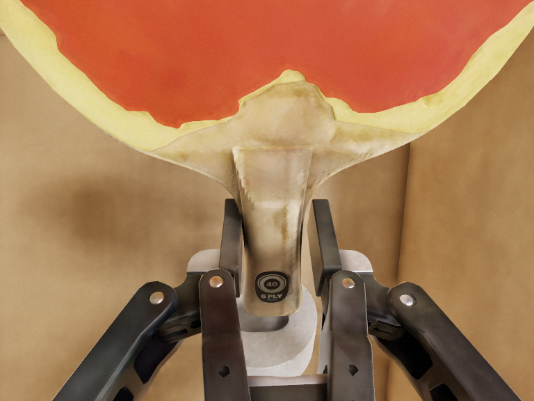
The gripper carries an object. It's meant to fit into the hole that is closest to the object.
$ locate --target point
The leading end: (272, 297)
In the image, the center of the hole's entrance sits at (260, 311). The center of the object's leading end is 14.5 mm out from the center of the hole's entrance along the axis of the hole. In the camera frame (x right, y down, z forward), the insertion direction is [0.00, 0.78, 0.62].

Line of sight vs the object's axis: 31°
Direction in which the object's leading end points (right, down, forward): [-0.01, 0.73, 0.68]
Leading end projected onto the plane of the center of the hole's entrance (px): (272, 312)
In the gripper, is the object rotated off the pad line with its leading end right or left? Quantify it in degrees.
0°
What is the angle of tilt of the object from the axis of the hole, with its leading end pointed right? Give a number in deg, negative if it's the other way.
-1
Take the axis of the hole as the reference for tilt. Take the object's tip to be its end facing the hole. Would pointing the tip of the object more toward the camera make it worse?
No
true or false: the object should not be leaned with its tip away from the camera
true
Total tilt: 5°
